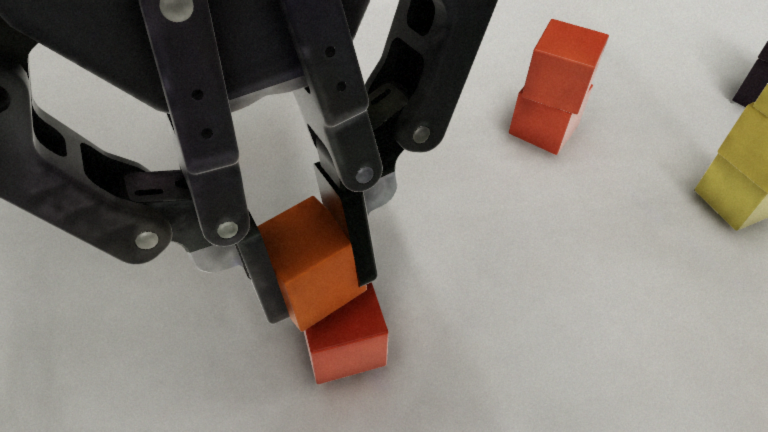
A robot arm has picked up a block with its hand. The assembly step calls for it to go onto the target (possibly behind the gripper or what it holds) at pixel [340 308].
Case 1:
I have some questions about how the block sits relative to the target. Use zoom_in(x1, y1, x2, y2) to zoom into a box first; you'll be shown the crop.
zoom_in(220, 200, 450, 430)
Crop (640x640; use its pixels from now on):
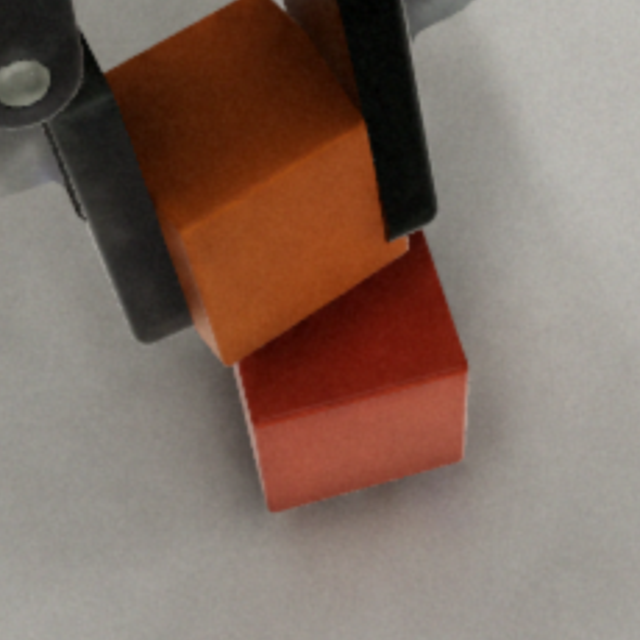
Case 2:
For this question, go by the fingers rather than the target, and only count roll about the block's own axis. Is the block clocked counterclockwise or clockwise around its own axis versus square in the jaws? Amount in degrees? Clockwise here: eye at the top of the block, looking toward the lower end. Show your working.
Across its lower end, its midline runs from x=169, y=300 to x=350, y=187
Square in the fingers, that would run from x=161, y=286 to x=360, y=199
So it's rolled about 11° counterclockwise
Answer: Counterclockwise, 11°
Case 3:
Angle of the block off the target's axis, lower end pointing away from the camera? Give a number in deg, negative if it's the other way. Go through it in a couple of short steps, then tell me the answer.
If it were straight, the block would be seen about 32° from end-on
It's seen about 38° from end-on
Its top leans 38 - 32 = 6° away from the camera, so its lower end points towards the camera
Answer: -6
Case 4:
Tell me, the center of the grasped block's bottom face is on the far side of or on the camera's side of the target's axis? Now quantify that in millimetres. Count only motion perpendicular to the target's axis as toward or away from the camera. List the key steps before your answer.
Lower end at x=262, y=242, target at x=335, y=302
Gap along the axis ≈ 3.2 mm
Pushed straight on, it lands at x=264, y=256
Its miss has a component of 54.5 px away from the camera
Scale that way ≈ 7.3 px/mm
Offset = 54.5 / 7.3 = 7.5 mm
Answer: Far side, 7.5 mm
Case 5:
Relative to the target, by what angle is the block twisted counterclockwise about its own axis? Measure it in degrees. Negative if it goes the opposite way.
21
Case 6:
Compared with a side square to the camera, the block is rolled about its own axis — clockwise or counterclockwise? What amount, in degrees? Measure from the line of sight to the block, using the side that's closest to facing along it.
Counterclockwise, 21°
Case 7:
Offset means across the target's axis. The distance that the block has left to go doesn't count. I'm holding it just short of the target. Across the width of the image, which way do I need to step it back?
To the right.
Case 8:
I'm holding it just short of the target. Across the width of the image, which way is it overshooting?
To the left.
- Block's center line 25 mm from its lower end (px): x=224, y=102
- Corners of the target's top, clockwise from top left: x=206, y=238, x=411, y=188, x=472, y=369, x=252, y=428
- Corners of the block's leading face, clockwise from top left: x=116, y=233, x=293, y=127, x=412, y=251, x=226, y=373
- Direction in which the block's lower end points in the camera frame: [0.08, 0.69, 0.72]
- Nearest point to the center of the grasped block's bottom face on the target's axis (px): x=334, y=288
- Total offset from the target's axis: 10.8 mm
